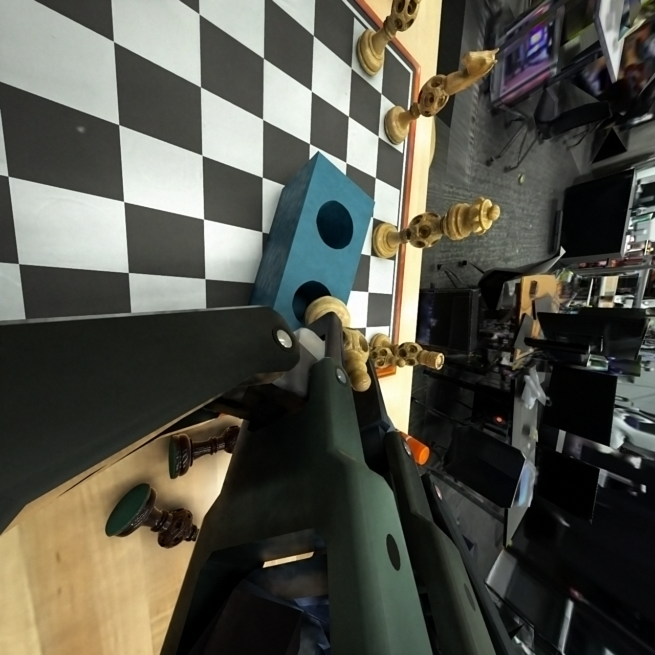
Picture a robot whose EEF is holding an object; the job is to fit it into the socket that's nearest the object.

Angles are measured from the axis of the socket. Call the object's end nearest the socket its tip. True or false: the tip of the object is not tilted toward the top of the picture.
False

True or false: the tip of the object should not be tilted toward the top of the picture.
True

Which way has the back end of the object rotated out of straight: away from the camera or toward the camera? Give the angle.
Toward the camera, 21.7°

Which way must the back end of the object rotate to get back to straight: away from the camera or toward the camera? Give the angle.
Away from the camera, 21.7°

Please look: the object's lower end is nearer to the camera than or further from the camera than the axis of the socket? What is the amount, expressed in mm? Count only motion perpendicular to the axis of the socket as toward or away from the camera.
6 mm further

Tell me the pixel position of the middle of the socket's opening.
(313, 304)

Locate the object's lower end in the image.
(326, 318)

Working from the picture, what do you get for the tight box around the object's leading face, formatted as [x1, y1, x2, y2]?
[303, 295, 348, 338]

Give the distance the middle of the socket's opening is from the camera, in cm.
13.6 cm

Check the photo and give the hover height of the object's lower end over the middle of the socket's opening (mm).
8

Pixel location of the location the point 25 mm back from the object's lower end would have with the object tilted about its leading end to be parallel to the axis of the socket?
(352, 322)

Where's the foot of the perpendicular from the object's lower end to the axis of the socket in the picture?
(320, 304)

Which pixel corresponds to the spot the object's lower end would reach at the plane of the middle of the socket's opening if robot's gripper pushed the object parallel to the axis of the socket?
(319, 317)
